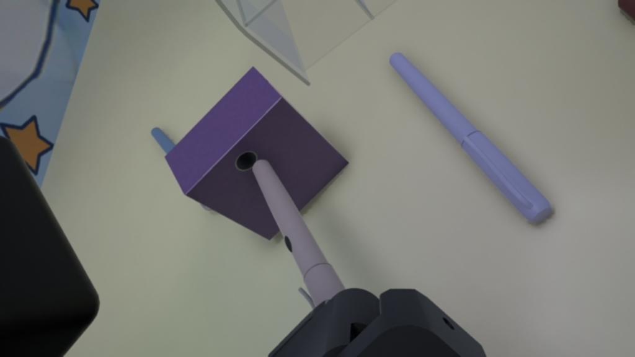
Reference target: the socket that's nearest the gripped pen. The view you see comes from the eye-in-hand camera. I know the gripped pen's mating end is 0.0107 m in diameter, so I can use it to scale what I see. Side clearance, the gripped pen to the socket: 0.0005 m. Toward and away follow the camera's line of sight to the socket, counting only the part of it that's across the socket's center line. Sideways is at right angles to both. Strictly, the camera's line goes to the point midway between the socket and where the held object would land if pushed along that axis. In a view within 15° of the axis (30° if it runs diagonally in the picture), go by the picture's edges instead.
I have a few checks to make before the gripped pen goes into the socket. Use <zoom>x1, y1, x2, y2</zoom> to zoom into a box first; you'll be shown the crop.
<zoom>230, 130, 330, 230</zoom>
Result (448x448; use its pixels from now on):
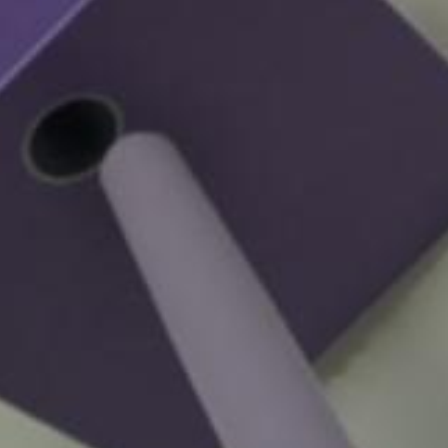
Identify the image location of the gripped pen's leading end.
(135, 159)
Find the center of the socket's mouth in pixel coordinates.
(73, 138)
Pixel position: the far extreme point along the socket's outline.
(94, 166)
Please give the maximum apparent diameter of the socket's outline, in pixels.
97
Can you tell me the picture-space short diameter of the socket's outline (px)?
70
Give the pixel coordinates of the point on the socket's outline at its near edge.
(52, 109)
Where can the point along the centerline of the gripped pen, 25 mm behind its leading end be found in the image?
(198, 276)
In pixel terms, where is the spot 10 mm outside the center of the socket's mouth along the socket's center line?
(107, 185)
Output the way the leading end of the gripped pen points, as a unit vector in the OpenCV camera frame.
[-0.37, -0.55, 0.75]
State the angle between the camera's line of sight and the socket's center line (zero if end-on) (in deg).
44
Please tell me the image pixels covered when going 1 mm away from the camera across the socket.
5.9
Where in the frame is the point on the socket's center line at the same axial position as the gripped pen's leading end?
(99, 174)
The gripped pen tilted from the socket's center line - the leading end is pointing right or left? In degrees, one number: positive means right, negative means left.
5
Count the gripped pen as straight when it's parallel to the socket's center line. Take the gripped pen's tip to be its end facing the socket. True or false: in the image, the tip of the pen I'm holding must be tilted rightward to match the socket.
False
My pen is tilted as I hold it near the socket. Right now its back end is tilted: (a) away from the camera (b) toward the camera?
b
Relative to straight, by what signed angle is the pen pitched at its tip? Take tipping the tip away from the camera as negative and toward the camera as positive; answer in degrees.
-9°
